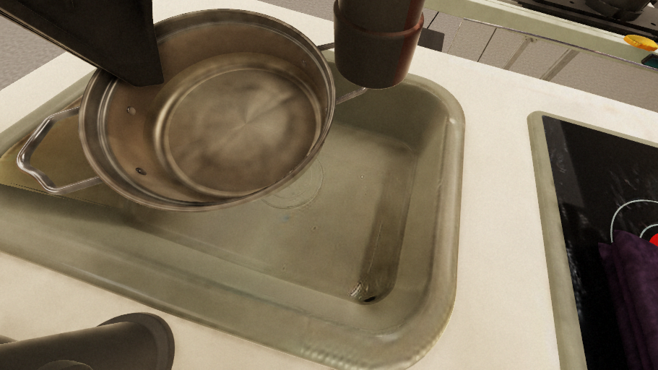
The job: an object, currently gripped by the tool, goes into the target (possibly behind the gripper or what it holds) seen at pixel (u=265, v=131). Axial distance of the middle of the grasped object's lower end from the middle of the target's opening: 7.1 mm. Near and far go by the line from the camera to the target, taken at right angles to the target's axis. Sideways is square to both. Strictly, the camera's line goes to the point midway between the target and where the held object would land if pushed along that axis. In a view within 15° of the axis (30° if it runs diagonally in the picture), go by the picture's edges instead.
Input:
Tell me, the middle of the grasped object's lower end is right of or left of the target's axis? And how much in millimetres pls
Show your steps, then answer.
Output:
Bottom at [246, 125], target at [265, 131]
Gap along the axis ≈ 7.1 mm
Pushed straight in, it lands at [251, 132]
Its miss has a component of 13.5 px left
Scale that way ≈ 1.81 px/mm
Offset = 13.5 / 1.81 = 7.5 mm
Answer: 7.5 mm left
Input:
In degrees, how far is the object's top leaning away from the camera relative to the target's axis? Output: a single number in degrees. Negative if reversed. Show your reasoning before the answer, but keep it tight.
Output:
If it were straight, the object would be seen about 43° from end-on
It's seen about 34° from end-on
Its top leans 43 - 34 = 9° towards the camera, so its bottom points away from the camera
Answer: -9
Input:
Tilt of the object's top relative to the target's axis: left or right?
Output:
left
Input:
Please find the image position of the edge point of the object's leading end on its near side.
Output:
[282, 188]
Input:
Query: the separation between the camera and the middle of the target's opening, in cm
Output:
14.5 cm
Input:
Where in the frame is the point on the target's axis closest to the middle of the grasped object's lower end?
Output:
[262, 123]
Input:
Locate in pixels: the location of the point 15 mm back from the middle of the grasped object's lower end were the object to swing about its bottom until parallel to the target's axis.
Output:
[235, 106]
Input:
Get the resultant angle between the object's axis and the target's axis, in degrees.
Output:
10
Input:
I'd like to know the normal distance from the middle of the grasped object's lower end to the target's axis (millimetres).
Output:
8.1
